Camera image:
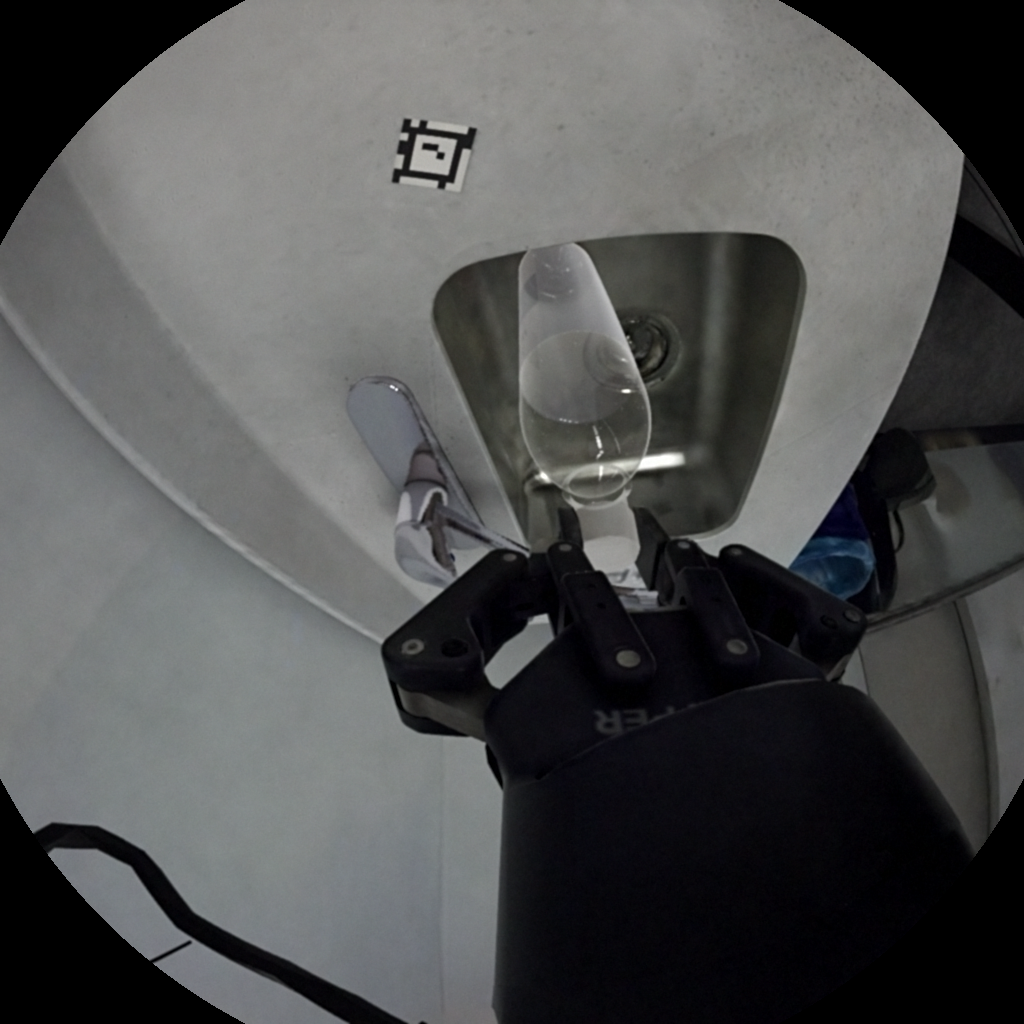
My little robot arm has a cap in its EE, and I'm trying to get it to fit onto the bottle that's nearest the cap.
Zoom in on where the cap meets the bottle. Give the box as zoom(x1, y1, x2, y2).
zoom(510, 410, 680, 580)
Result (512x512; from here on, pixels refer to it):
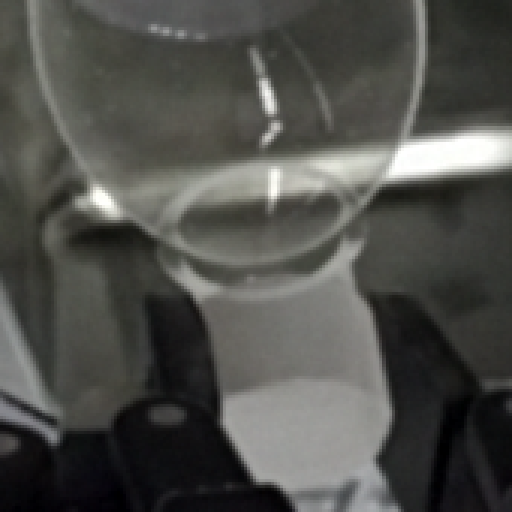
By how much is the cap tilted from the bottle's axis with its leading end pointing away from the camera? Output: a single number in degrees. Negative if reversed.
4
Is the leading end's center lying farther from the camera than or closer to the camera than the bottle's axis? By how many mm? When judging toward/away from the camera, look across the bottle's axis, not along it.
0.0 mm
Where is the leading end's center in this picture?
[275, 338]
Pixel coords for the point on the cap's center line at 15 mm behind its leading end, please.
[286, 425]
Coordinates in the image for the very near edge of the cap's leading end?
[266, 275]
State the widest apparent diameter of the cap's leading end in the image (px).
201 px
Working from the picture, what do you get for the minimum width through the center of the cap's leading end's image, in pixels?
119 px
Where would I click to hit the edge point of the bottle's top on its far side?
[271, 301]
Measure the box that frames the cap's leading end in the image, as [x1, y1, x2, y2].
[175, 274, 375, 395]
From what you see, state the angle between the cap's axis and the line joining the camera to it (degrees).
54°
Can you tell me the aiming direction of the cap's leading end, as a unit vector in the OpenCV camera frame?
[0.02, -0.79, 0.62]
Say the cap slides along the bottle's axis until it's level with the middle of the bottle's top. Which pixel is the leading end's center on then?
[261, 242]
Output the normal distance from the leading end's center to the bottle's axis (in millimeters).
0.2 mm
